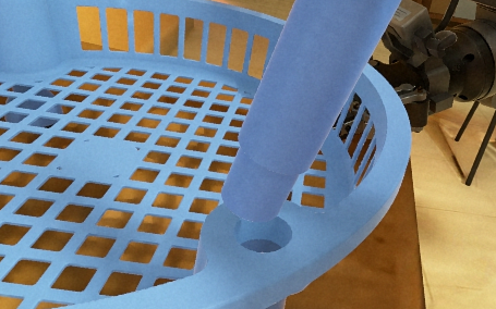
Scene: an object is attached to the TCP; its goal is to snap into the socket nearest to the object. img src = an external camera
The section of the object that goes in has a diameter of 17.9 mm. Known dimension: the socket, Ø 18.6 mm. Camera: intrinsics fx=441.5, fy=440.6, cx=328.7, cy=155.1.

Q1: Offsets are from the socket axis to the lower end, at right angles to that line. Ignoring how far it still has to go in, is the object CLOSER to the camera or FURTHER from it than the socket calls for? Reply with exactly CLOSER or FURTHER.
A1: CLOSER
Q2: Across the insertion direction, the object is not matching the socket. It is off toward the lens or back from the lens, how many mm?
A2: Toward the lens, 6 mm.
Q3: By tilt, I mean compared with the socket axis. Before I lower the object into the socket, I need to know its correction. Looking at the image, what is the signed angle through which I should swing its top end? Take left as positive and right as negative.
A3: 16°
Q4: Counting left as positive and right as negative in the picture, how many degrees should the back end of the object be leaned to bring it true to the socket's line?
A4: 16°
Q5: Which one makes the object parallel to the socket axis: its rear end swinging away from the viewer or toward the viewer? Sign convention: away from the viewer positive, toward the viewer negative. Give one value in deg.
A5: 2
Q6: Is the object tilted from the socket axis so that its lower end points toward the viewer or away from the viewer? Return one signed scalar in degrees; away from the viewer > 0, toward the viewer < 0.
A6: 2
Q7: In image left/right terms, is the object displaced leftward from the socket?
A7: Yes
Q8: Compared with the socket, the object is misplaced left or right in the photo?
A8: Left
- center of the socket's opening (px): (263, 231)
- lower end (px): (250, 201)
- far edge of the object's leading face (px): (252, 183)
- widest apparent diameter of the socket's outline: 58 px
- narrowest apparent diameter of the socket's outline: 39 px
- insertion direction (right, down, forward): [-0.17, 0.84, 0.52]
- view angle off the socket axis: 48°
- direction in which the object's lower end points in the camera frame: [-0.43, 0.76, 0.48]
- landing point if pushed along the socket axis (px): (246, 243)
